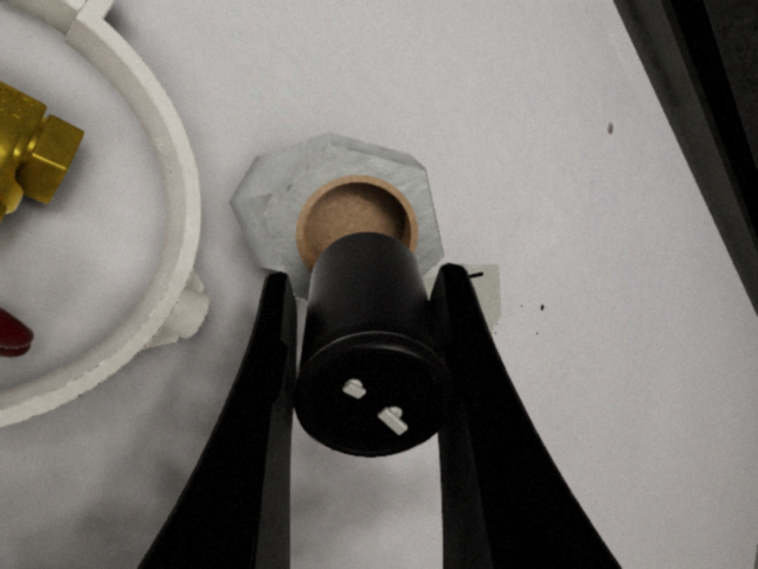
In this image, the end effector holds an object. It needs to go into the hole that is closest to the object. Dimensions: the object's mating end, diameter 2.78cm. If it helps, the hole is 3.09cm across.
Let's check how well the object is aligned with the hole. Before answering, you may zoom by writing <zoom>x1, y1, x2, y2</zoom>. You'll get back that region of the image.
<zoom>180, 90, 600, 510</zoom>
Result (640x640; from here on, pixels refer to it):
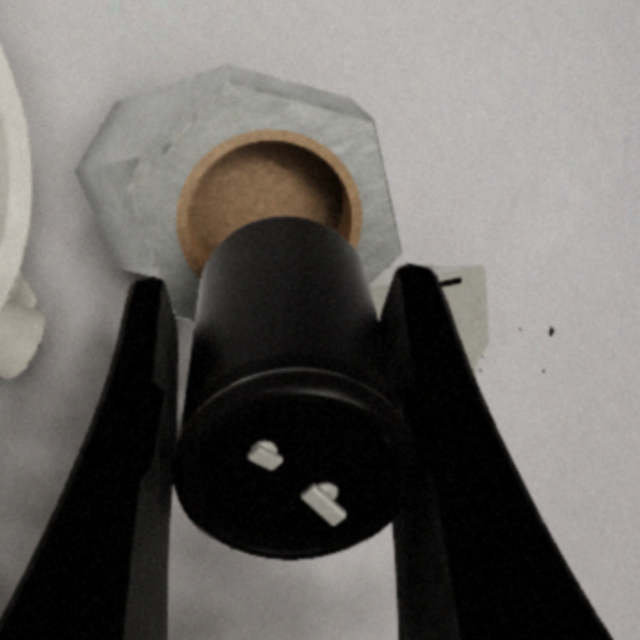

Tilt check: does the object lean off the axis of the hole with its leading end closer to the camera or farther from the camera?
Closer

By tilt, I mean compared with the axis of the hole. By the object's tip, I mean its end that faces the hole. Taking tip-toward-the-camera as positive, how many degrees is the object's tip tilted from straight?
7 degrees

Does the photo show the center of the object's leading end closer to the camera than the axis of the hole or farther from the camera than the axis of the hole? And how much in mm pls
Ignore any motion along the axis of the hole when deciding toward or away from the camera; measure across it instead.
5.5 mm farther

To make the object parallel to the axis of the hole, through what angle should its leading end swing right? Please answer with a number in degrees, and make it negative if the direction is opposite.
-4

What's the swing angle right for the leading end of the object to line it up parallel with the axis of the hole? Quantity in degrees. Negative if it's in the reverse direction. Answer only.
-4

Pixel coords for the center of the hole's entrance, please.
(270, 223)

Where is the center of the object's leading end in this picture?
(283, 288)

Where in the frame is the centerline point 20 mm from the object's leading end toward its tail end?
(288, 359)

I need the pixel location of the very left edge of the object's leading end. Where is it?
(203, 302)

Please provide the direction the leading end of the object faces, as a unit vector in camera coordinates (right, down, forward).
[-0.05, -0.52, 0.85]

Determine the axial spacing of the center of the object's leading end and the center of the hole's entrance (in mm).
18.5

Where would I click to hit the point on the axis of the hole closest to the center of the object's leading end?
(277, 258)

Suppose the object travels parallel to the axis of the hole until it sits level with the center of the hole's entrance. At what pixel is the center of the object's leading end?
(276, 250)

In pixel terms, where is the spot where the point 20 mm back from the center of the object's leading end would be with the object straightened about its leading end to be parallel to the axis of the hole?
(295, 343)
